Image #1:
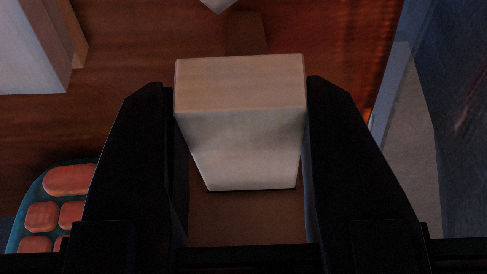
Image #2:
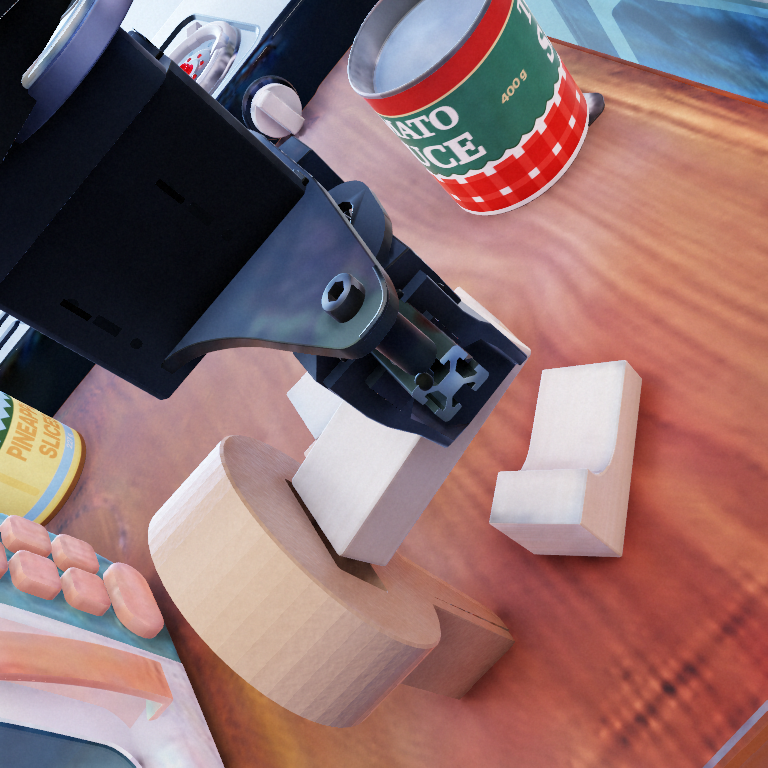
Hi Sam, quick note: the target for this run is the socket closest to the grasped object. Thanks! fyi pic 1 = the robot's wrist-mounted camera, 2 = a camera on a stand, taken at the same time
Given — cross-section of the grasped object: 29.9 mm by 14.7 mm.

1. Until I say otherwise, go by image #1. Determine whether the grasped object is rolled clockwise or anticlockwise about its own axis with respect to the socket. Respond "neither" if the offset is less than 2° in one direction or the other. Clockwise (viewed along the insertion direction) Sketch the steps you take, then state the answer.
Across its leading end, its midline runs from (208, 171) to (294, 168)
Matched to the socket, that would run from (208, 171) to (293, 167)
So it's rolled about 1° clockwise
Answer: neither
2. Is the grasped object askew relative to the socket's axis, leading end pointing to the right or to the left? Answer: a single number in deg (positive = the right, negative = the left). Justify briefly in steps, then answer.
Leading end at (251, 169)
50 mm back along its center line: (242, 104)
If it were straight, that would be at (246, 72)
The difference has a component of 5.9 px to the left
At about 3.99 px/mm, that's 5.9 / 3.99 = 1.5 mm
Its rear end leans asin(1.5 / 50) = 2° that way, so its leading end points to the right
Answer: +2
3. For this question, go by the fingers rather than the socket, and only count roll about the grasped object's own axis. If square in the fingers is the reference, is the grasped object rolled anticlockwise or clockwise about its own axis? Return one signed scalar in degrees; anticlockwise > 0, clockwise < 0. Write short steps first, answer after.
Across its leading end, its midline runs from (208, 171) to (294, 168)
Square in the fingers, that would run from (208, 171) to (293, 168)
So it's rolled about 0°
Answer: 0
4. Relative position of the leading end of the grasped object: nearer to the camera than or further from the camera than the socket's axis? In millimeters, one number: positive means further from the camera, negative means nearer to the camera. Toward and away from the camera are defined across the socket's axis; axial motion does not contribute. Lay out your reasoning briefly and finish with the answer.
Image #1: leading end at (251, 169), socket at (250, 167)
Image #2: leading end at (335, 524), socket at (334, 533)
Let g be the gap along the axis, d the offset away from image #1's camera, and s the offset to the right in image #1
s ≈ 0.3 mm
In image #1 it looks -0.8 mm out along the axis: 0.5 g + 0.87 d = -0.8
In image #2 it looks 1.8 mm out along the axis: 0.97 g + 0.19 d - 0.18 s = 1.8
Solving: g = 2.4 mm, d = -2.3 mm
Answer: -2.3
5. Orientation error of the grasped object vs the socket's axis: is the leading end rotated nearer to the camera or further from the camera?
further
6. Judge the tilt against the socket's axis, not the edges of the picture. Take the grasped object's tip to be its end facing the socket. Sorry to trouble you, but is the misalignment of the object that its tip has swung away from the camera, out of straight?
Yes
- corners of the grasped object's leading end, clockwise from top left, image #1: (208, 151), (292, 148), (295, 188), (208, 191)
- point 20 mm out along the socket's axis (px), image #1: (248, 136)
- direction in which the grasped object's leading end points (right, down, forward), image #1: [0.06, 0.39, 0.92]
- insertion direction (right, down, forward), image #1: [0.04, 0.56, 0.83]
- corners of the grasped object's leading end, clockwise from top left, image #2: (288, 481), (333, 495), (385, 569), (338, 557)
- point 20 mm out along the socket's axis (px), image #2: (390, 474)
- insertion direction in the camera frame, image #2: [-0.67, 0.73, 0.10]
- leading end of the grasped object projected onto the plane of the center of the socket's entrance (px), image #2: (329, 531)
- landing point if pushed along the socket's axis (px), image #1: (251, 173)
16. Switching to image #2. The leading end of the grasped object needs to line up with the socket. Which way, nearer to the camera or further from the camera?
further
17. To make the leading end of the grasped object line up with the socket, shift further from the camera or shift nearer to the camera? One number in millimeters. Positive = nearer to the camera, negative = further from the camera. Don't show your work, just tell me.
-1.9
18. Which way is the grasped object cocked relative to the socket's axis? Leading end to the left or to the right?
right
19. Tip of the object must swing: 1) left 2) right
1
